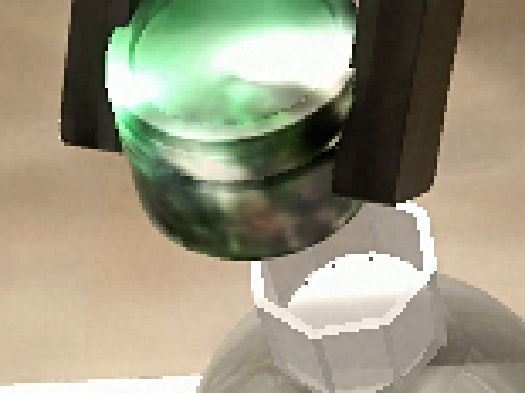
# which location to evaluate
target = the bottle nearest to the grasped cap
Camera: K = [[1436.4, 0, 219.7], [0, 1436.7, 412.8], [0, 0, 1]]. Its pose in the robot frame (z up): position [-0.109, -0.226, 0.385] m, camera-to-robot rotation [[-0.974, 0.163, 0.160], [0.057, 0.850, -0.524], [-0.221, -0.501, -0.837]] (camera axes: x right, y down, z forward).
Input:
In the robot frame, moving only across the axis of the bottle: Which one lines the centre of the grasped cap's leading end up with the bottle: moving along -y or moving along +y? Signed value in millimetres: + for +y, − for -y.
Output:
5
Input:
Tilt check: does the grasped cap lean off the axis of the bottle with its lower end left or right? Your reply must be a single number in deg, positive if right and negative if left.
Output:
-5
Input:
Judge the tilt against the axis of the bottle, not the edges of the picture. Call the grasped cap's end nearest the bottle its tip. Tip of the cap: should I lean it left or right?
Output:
Right.
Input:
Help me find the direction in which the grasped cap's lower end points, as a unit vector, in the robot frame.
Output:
[0.09, 0.03, -1.00]
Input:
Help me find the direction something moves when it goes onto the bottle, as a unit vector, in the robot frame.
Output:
[0.00, 0.00, -1.00]
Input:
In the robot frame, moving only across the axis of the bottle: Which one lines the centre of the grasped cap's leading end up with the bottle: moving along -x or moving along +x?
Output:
-x
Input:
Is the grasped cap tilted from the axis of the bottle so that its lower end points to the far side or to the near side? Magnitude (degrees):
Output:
near side, 1°
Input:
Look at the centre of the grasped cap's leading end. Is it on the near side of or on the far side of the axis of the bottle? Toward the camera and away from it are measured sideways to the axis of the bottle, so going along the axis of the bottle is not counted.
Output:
far side
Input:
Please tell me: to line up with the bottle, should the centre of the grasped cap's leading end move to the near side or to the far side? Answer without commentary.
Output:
near side
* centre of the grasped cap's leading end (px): (256, 164)
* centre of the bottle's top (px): (340, 256)
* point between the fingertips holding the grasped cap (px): (247, 166)
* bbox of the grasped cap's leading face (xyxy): [135, 75, 379, 262]
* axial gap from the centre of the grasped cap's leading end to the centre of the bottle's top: 14 mm
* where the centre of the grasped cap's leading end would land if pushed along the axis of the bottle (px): (278, 234)
